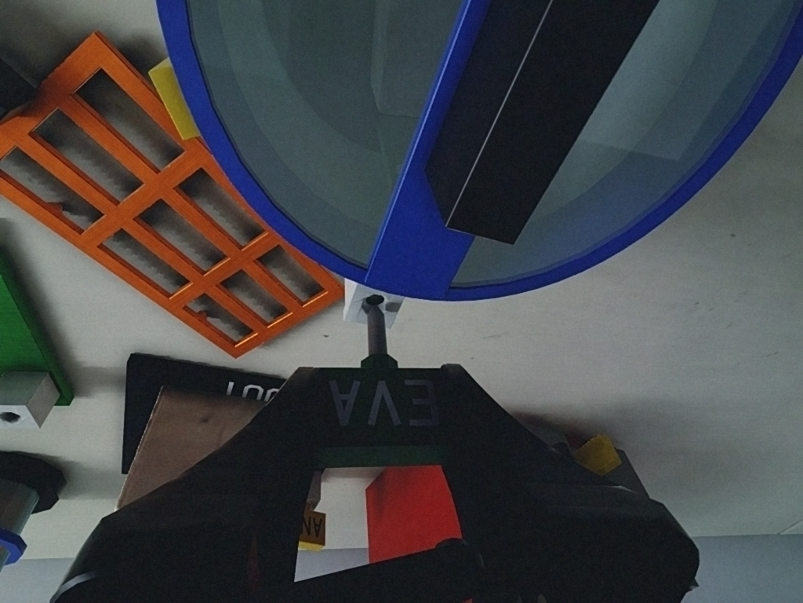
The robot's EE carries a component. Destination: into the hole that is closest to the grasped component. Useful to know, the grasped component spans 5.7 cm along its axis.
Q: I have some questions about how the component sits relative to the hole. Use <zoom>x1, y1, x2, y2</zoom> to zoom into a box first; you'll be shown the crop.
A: <zoom>310, 270, 430, 390</zoom>
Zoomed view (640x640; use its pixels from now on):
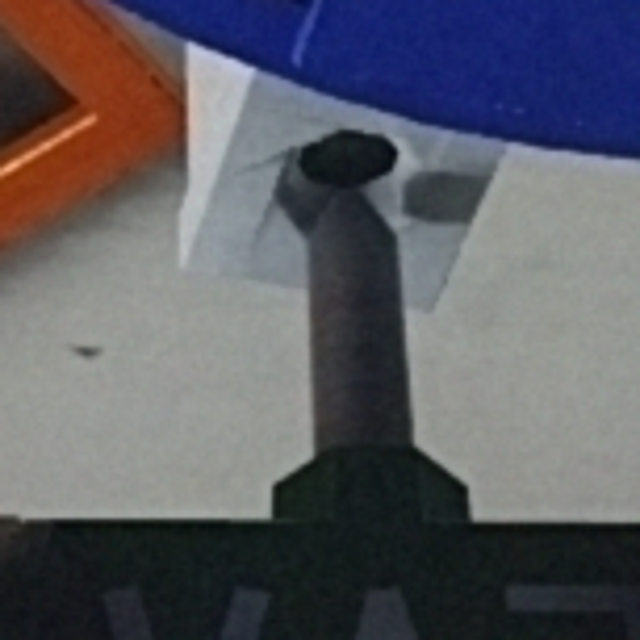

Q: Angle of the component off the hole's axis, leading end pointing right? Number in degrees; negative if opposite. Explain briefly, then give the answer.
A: Leading end at (349, 197)
30 mm back along its center line: (369, 549)
If it were straight, that would be at (386, 550)
The difference has a component of 16.1 px left
At about 18.02 px/mm, that's 16.1 / 18.02 = 0.9 mm
Its tail end leans asin(0.9 / 30) = 2° that way, so its leading end points right
Answer: 2

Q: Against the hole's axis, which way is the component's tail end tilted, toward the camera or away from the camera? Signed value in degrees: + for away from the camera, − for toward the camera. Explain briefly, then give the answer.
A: Leading end at (349, 197)
30 mm back along its center line: (369, 549)
If it were straight, that would be at (386, 550)
The difference has a component of 2.8 px toward the camera
At about 11.74 px/mm, that's 2.8 / 11.74 = 0.2 mm
Its tail end leans asin(0.2 / 30) = 0° that way
Answer: 0

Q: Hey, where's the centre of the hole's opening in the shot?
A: (352, 185)

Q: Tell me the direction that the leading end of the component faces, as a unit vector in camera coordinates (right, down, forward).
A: [-0.08, -0.64, 0.76]

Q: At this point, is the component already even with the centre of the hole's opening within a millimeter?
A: Yes

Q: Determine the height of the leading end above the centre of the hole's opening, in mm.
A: 0.7 mm

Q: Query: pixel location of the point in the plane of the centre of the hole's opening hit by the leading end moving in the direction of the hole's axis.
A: (348, 191)

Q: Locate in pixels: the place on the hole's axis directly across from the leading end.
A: (353, 192)
